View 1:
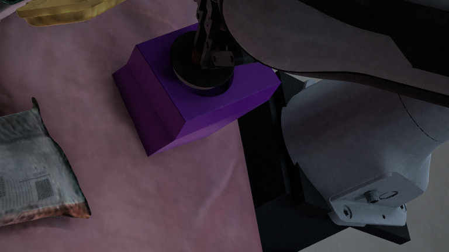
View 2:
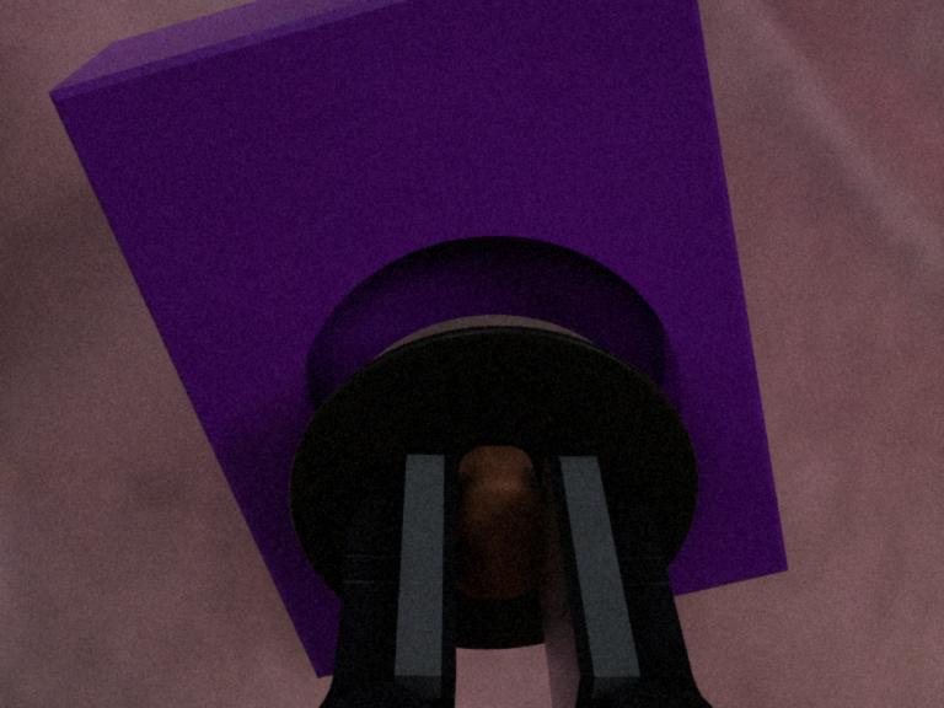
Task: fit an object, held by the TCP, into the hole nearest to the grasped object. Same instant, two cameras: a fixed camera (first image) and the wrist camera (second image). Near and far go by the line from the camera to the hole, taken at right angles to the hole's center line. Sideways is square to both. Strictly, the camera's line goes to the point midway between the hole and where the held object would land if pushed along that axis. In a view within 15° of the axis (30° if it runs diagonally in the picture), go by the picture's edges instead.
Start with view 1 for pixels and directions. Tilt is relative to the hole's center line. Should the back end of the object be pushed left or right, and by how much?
Right, 3°

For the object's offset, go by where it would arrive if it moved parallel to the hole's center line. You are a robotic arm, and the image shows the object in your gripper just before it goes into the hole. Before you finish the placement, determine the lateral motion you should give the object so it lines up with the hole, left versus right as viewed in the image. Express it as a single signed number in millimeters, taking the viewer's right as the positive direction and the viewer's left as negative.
+3.3 mm

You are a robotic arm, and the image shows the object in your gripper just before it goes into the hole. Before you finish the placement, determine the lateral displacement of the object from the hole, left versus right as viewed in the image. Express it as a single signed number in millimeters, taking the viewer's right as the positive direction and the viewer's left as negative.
-3.3 mm

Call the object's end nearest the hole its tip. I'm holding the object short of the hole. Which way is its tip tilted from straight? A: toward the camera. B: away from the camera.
B

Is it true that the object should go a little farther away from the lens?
Yes

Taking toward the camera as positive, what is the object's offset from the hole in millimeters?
2.8 mm

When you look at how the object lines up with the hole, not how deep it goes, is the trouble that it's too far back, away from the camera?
No
